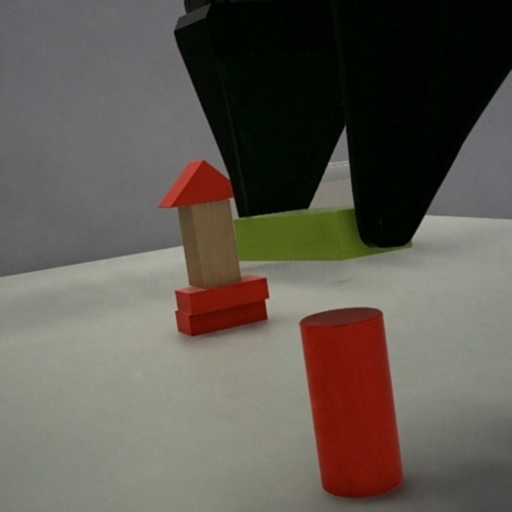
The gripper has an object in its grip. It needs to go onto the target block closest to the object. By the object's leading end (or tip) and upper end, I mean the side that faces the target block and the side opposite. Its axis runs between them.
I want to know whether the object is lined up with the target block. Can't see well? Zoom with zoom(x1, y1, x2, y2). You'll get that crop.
zoom(200, 140, 440, 380)
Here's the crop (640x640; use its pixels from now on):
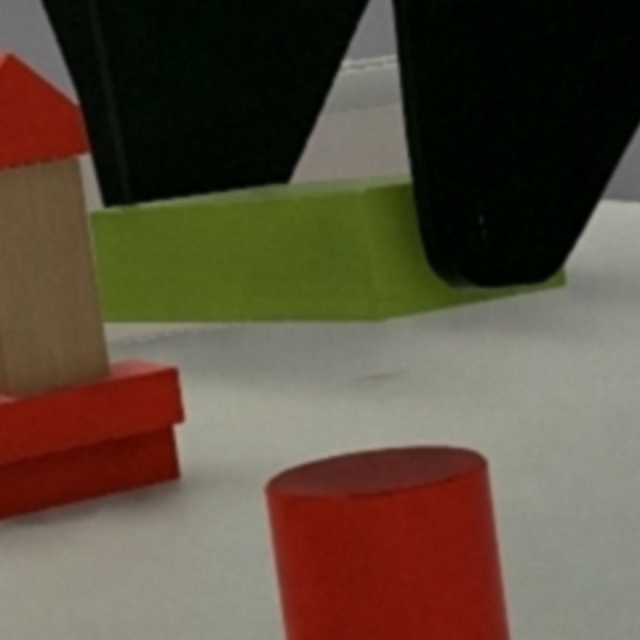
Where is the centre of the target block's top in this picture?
x=375, y=469
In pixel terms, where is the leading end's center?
x=322, y=306
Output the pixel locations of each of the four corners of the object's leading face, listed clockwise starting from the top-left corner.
x=101, y=323, x=276, y=293, x=568, y=286, x=378, y=322
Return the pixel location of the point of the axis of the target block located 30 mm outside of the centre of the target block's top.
x=338, y=199
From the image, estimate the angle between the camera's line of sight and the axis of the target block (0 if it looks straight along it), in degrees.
79
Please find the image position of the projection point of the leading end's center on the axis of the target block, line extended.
x=352, y=303
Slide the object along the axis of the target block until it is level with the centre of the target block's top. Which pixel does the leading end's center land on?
x=344, y=471
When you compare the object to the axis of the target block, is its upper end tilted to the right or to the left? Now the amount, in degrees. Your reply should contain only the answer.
1 deg right
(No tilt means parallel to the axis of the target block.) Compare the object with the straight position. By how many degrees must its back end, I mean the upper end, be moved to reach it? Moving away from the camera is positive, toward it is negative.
-3°
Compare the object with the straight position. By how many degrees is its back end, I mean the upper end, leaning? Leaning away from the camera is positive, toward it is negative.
+3°
